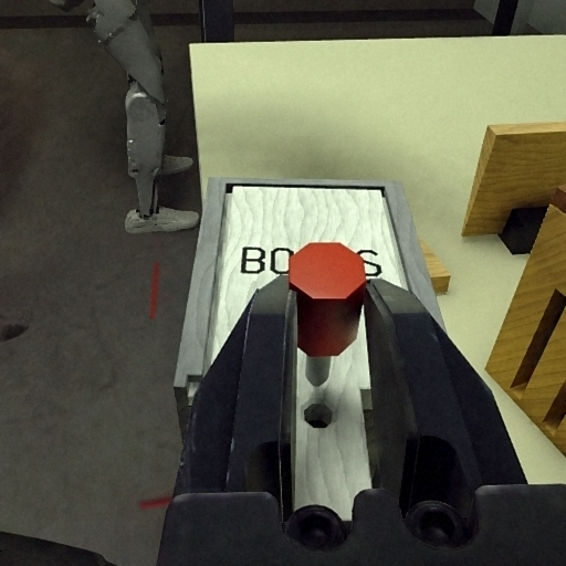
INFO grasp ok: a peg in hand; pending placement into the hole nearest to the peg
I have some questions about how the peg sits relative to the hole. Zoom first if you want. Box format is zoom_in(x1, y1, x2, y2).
zoom_in(220, 300, 390, 470)
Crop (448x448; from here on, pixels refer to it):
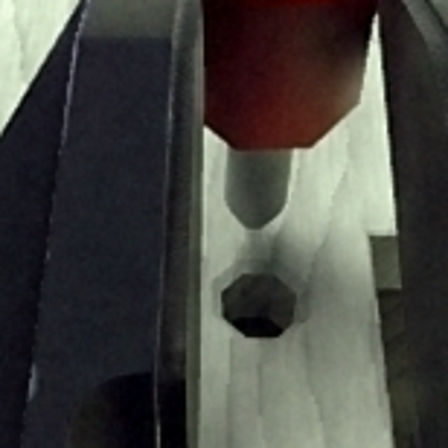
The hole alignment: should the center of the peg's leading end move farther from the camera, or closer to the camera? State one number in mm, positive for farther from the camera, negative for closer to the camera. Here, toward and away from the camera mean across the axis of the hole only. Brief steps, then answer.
Leading end at (253,217), hole at (260,298)
Gap along the axis ≈ 3.2 mm
Pushed straight in, it lands at (251,237)
Its miss has a component of 59.3 px farther from the camera
Scale that way ≈ 8.49 px/mm
Offset = 59.3 / 8.49 = 7.0 mm
Final answer: -7.0
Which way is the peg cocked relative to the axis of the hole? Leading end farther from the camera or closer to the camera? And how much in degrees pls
farther, 8°
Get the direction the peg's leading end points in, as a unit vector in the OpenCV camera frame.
[-0.01, 0.65, 0.76]
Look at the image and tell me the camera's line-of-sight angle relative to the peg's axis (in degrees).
31°
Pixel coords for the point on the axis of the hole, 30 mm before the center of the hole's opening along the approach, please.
(286,75)
